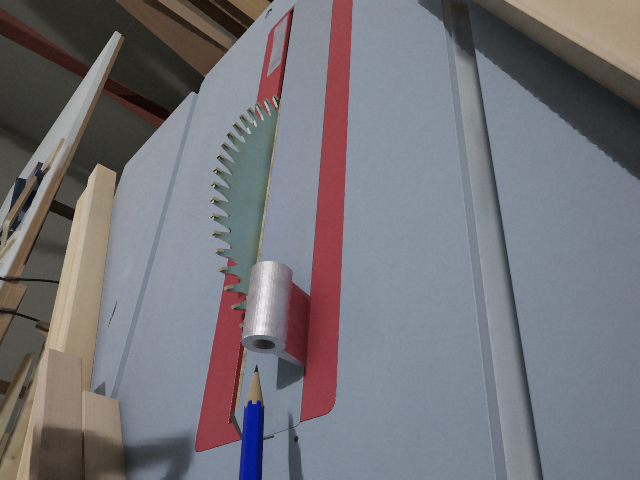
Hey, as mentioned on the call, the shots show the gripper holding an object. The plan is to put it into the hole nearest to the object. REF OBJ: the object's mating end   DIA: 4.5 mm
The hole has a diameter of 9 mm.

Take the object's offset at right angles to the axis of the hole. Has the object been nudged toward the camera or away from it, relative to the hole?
Toward it
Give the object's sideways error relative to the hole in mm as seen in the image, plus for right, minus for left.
-1.6 mm
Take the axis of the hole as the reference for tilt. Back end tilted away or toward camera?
toward
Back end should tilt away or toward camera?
away
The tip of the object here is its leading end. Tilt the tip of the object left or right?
Right
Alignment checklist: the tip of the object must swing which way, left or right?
right
